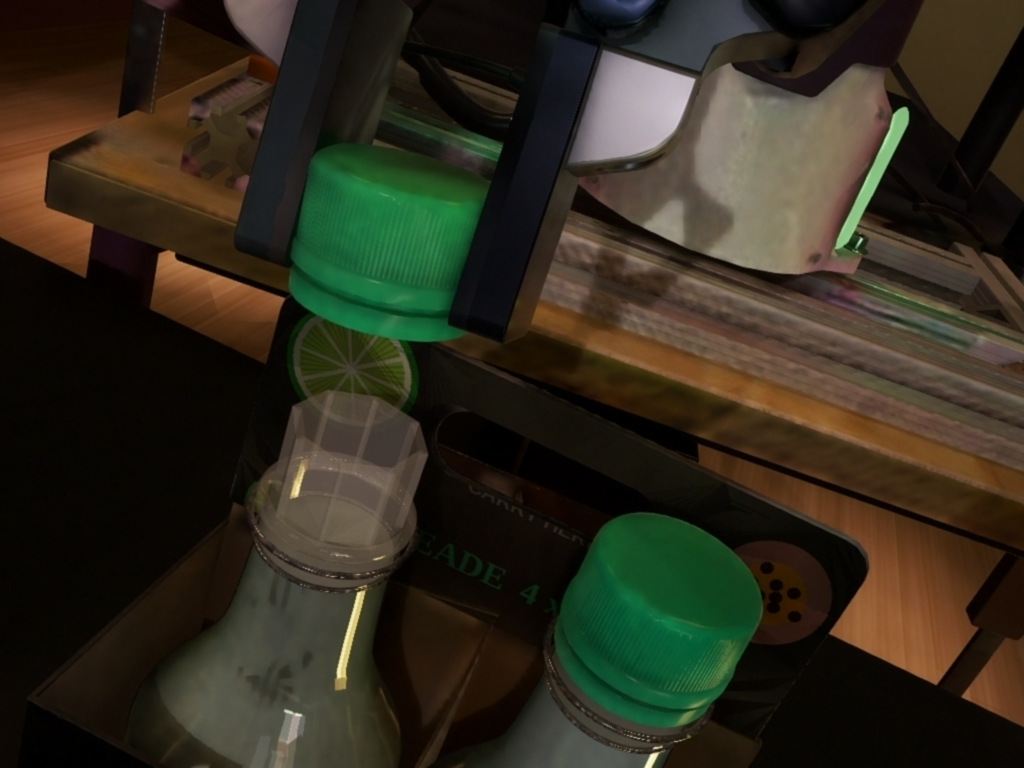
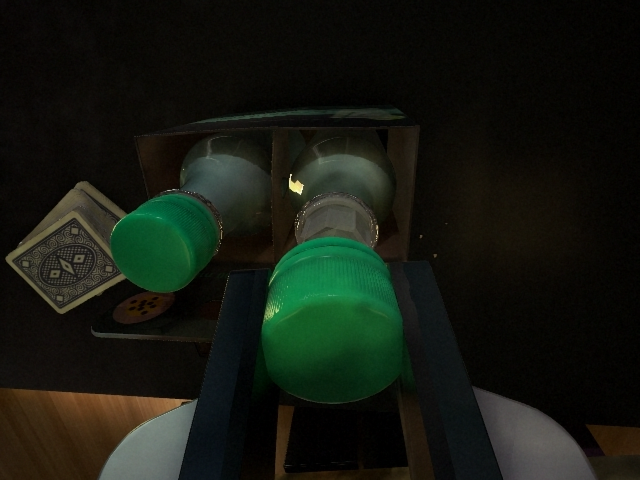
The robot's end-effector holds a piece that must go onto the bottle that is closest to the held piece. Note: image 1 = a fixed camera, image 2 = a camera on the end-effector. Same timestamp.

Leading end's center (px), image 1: (382, 302)
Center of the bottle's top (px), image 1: (360, 430)
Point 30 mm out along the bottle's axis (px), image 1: (414, 249)
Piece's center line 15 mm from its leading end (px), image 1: (406, 194)
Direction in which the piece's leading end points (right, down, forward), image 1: [-0.25, 0.89, 0.38]
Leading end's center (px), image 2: (330, 289)
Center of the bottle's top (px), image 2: (333, 257)
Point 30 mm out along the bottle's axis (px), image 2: (324, 327)
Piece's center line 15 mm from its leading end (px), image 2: (333, 342)
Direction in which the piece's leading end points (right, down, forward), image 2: [-0.01, -0.49, 0.87]
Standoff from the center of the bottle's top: 22.9 mm
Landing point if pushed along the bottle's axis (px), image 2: (336, 243)
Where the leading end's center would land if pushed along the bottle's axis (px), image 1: (342, 440)
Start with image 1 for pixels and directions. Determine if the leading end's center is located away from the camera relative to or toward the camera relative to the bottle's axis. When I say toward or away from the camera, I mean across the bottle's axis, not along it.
Toward
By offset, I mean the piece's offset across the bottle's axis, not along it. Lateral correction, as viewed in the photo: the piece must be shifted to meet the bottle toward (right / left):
Right
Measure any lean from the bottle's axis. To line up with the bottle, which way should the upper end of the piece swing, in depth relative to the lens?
Toward the lens
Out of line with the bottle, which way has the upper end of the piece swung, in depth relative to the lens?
Away from the lens
